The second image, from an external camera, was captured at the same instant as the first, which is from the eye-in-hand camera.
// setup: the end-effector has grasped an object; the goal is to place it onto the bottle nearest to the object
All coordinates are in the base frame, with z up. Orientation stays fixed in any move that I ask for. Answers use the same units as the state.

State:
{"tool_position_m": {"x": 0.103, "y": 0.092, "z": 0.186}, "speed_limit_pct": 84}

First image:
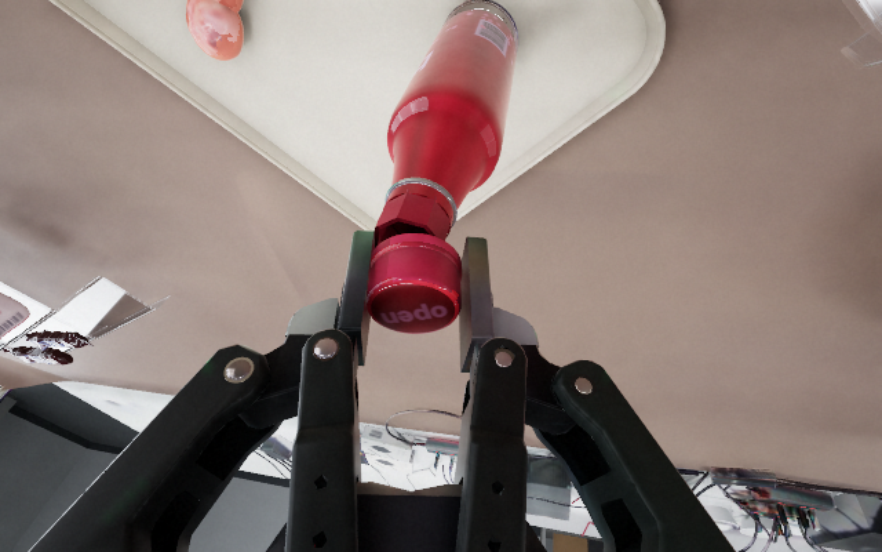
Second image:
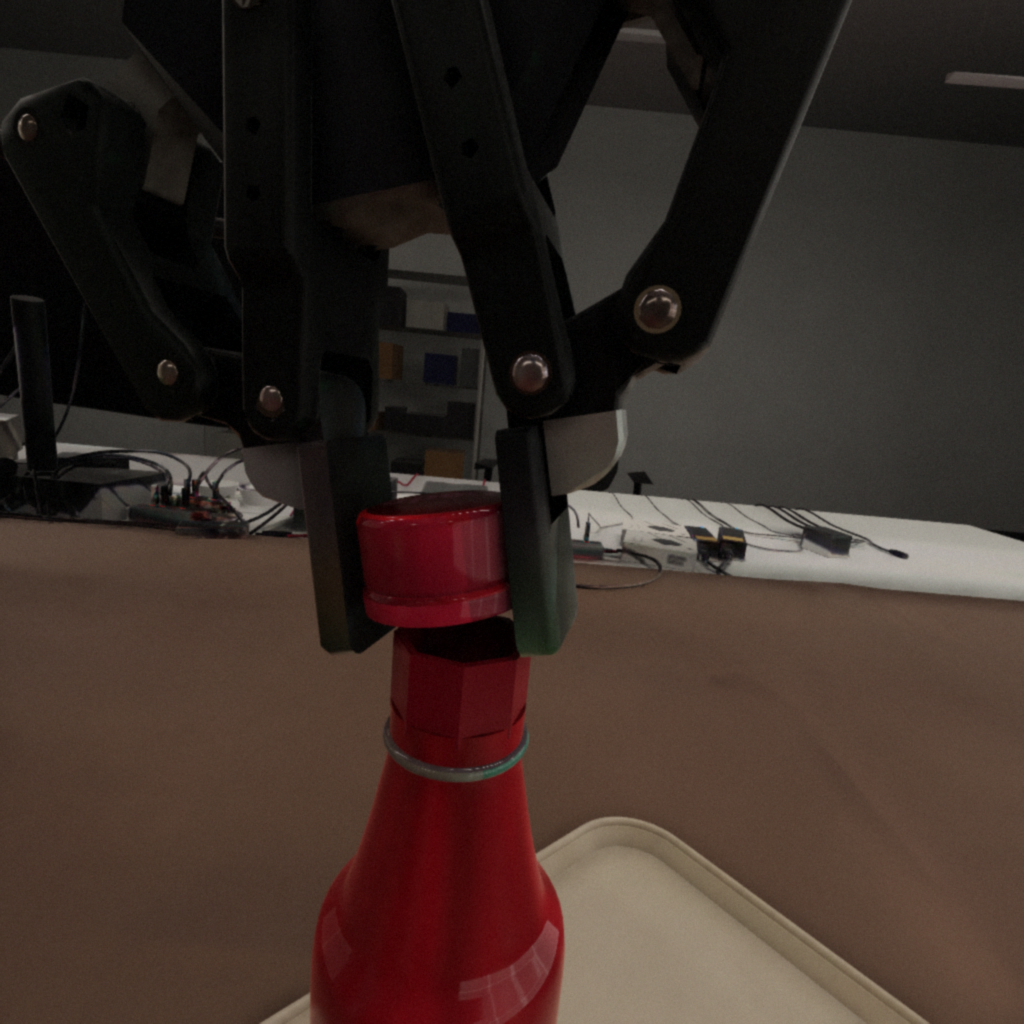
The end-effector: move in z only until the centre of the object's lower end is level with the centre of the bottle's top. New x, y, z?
{"x": 0.103, "y": 0.092, "z": 0.181}
